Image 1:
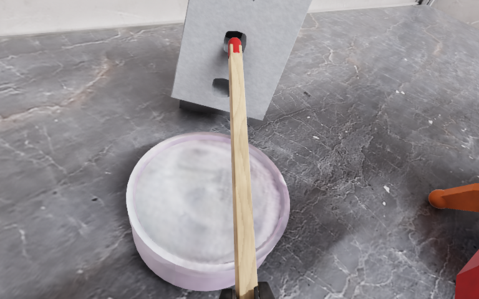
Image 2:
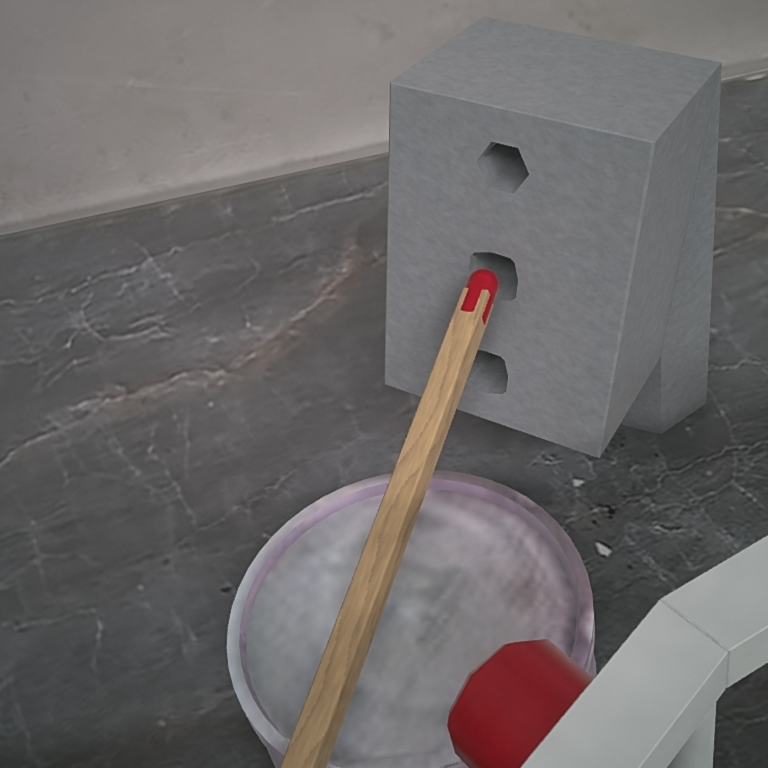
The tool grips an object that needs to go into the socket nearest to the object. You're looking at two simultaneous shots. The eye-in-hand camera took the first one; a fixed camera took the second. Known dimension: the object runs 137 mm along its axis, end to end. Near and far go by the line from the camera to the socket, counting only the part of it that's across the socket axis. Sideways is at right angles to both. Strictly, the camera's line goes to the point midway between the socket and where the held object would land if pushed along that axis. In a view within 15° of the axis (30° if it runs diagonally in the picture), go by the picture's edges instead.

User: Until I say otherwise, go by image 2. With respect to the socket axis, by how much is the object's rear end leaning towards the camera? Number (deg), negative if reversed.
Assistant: -16.0

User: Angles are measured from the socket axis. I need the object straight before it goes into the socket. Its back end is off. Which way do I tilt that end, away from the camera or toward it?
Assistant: Toward the camera.

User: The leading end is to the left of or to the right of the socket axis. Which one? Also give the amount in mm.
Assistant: left, 1.7 mm

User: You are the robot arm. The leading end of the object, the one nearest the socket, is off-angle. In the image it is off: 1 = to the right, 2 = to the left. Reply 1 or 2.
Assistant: 2

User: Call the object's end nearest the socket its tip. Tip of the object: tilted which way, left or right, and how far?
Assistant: 18.2° to the left

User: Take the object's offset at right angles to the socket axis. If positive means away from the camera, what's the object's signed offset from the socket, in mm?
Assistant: -1.0 mm

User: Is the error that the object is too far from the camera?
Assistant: No

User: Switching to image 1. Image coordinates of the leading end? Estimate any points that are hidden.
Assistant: (234, 40)

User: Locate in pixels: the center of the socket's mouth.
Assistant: (234, 42)

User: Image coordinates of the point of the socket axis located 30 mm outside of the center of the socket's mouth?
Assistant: (236, 60)

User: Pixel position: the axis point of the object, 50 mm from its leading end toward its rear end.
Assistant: (237, 114)

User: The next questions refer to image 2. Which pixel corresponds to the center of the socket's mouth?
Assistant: (493, 276)

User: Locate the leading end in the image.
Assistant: (487, 272)

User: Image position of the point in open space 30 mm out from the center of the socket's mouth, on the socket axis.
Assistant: (434, 340)

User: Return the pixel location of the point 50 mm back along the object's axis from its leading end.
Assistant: (418, 457)

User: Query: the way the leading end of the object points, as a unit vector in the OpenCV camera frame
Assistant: [0.33, -0.83, 0.45]

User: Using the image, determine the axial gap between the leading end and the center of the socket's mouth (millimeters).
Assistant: 1.5 mm

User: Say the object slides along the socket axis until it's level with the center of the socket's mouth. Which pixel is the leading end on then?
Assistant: (490, 269)

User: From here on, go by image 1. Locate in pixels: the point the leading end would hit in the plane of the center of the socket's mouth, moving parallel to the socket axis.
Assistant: (234, 39)
